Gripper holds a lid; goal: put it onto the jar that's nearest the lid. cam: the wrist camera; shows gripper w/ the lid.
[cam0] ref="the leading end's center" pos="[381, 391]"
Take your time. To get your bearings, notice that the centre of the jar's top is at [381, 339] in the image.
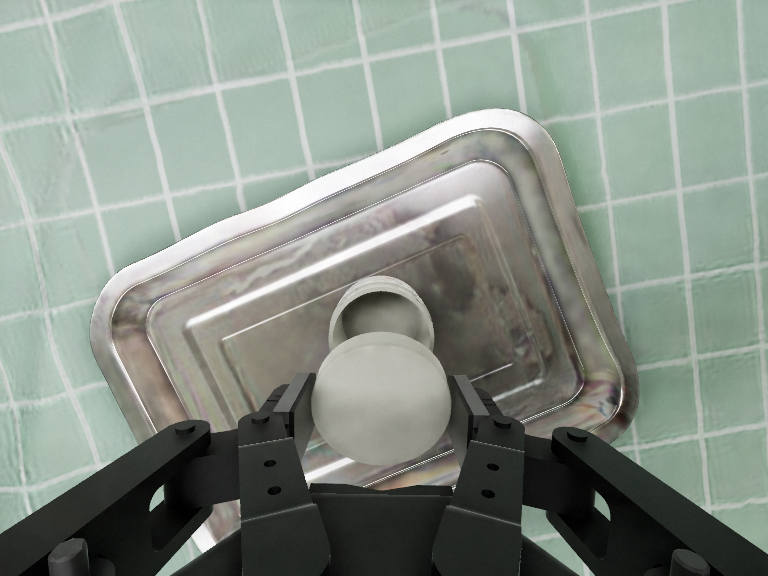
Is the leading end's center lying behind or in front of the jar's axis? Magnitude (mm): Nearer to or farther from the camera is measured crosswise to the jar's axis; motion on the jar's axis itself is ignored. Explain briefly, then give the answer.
Leading end at [381, 391], jar at [381, 339]
Gap along the axis ≈ 13.4 mm
Pushed straight on, it lands at [381, 379]
Its miss has a component of 40.5 px away from the viewer
Scale that way ≈ 2.23 px/mm
Offset = 40.5 / 2.23 = 18.2 mm
Final answer: Behind, 18.2 mm

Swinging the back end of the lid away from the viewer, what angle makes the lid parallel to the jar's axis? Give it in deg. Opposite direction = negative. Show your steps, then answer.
If it were straight, the lid would be seen about 22° from end-on
It's seen about 33° from end-on
Its back end leans 33 - 22 = 11° away from the viewer, so its leading end points toward the viewer
Final answer: -11

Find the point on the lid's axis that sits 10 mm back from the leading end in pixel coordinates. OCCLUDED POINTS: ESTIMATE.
[381, 406]

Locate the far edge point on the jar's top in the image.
[382, 390]

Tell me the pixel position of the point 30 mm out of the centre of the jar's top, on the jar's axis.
[382, 360]

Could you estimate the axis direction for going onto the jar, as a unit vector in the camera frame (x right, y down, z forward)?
[-0.02, -0.12, 0.99]

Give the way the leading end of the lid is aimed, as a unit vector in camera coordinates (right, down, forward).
[0.00, -0.30, 0.95]

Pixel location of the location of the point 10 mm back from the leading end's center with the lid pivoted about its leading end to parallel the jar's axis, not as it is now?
[381, 402]
